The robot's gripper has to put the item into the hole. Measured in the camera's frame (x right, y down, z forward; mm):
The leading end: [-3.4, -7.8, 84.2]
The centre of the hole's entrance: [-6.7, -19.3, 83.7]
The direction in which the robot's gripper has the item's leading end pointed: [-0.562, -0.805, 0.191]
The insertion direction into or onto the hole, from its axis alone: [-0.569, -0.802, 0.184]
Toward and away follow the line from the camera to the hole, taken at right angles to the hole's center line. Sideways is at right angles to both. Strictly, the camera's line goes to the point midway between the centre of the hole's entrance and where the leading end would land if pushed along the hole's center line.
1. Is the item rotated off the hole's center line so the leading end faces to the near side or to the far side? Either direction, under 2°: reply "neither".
neither
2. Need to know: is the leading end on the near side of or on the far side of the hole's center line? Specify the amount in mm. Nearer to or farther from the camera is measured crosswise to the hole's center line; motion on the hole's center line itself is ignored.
Far side, 2.4 mm
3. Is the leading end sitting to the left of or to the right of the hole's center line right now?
Left
